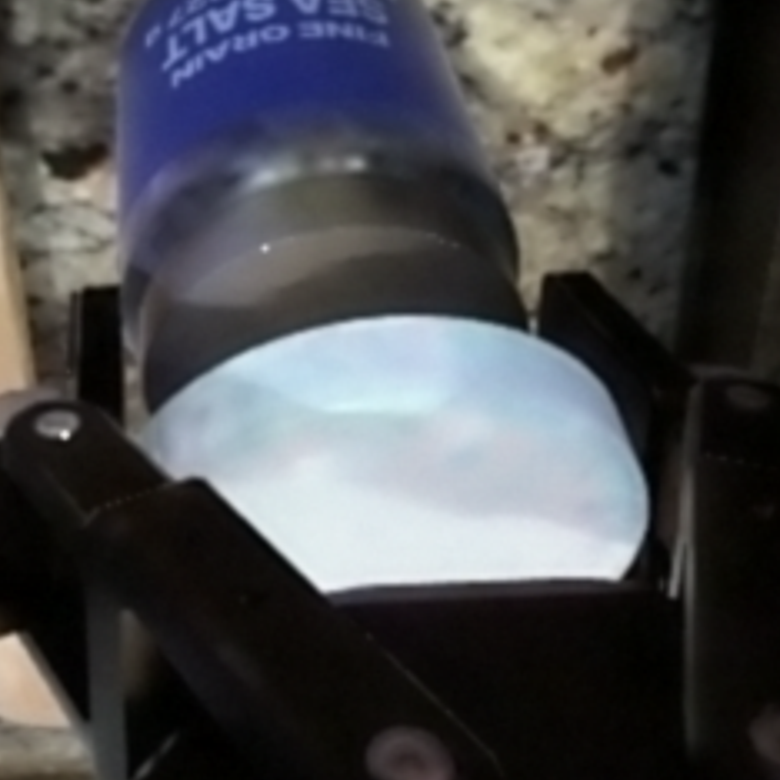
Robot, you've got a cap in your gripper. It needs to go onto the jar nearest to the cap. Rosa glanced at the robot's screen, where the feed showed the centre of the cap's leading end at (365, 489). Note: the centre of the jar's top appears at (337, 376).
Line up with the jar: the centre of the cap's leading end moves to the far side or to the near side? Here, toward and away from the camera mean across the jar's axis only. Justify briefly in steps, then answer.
Leading end at (365, 489), jar at (337, 376)
Gap along the axis ≈ 22.7 mm
Pushed straight on, it lands at (336, 358)
Its miss has a component of 17.1 px to the near side
Scale that way ≈ 4.48 px/mm
Offset = 17.1 / 4.48 = 3.8 mm
So: far side
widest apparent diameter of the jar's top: 397 px
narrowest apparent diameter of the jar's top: 260 px
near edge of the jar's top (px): (305, 233)
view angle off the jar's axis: 50°
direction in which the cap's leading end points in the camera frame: [-0.07, -0.64, 0.76]
